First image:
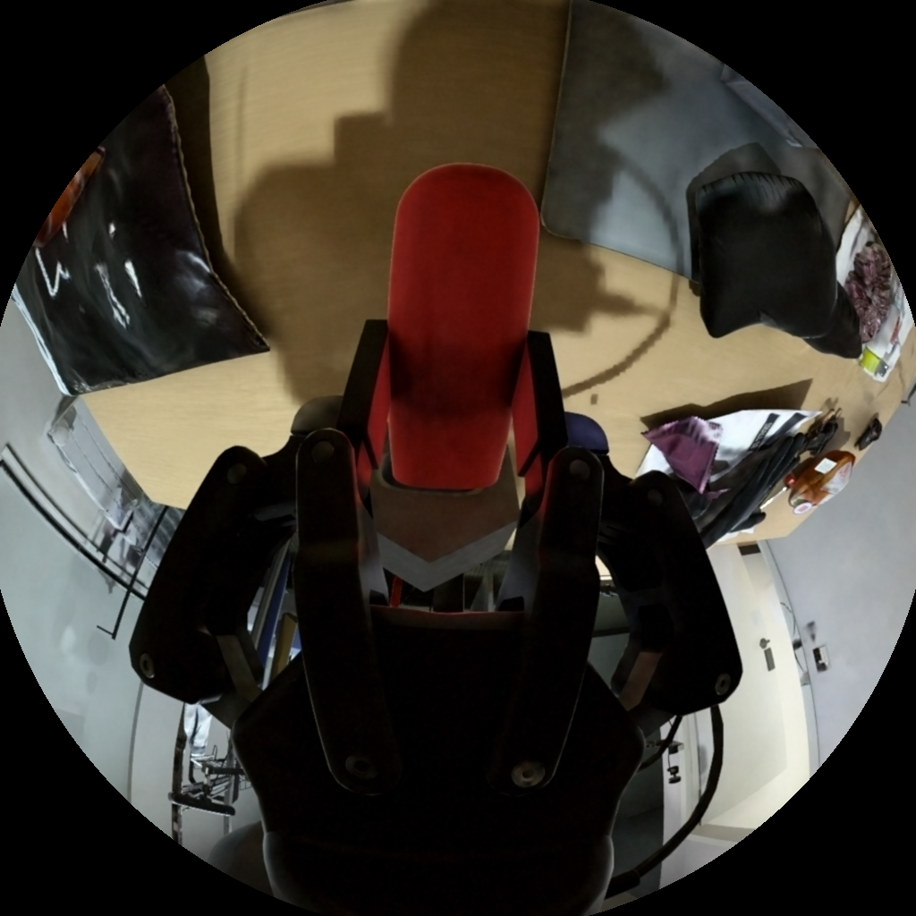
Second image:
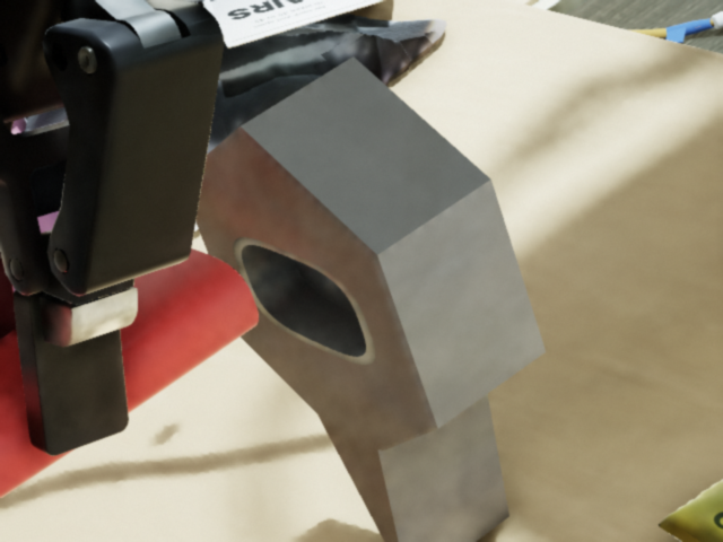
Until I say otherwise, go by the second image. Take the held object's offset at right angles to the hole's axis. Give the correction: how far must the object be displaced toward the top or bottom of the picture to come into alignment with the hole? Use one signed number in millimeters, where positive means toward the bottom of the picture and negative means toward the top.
+16.8 mm
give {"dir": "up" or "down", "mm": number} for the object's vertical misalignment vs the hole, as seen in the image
{"dir": "up", "mm": 16.8}
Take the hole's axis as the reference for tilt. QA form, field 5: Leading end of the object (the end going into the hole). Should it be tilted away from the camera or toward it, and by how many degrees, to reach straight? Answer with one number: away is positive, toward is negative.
-4°
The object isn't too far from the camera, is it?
No, it isn't.
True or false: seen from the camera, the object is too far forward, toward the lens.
True
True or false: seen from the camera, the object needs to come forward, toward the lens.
False
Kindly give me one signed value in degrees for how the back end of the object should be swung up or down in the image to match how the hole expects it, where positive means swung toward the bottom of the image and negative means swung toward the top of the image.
-2°
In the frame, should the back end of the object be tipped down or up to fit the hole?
up
